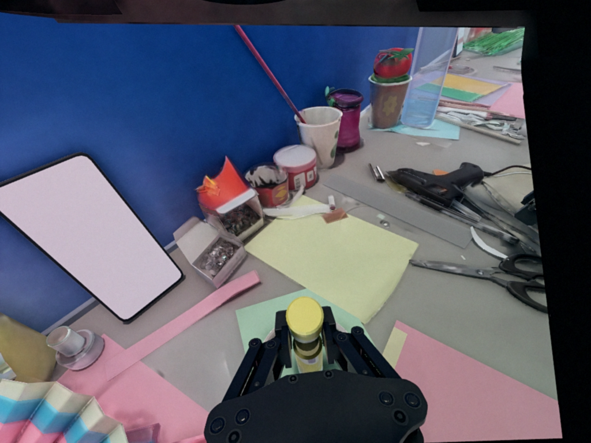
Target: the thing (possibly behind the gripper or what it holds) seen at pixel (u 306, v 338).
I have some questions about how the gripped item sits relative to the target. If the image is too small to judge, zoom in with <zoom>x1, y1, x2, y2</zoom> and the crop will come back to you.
<zoom>240, 290, 340, 390</zoom>
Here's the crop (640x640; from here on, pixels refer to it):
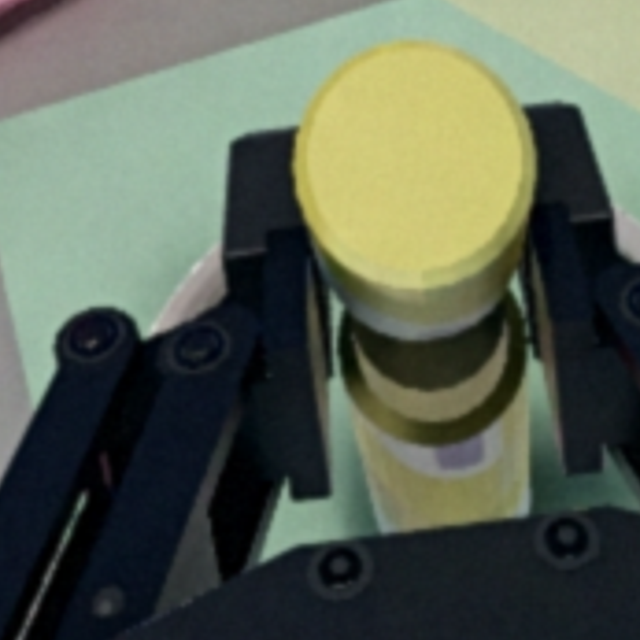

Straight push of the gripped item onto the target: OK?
Not yet. Tilt the gripped item's top 10° away from the camera, pivoting on its lower end. Shift the gripped item 2 mm toward the camera. Then slide it straight on.

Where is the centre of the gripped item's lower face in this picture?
(417, 223)

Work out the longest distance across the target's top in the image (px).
163 px

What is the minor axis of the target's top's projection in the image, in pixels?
154 px

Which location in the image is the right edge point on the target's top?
(506, 296)

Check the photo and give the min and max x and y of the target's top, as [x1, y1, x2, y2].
[350, 229, 504, 390]

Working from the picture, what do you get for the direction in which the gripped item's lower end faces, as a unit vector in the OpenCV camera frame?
[0.05, 0.58, 0.81]

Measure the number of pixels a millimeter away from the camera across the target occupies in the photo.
10.0

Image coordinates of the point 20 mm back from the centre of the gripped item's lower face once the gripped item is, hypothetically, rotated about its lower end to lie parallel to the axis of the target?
(405, 130)

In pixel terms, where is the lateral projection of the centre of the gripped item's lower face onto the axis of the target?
(419, 246)

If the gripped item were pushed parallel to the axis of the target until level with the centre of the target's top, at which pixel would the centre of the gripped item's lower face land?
(425, 285)
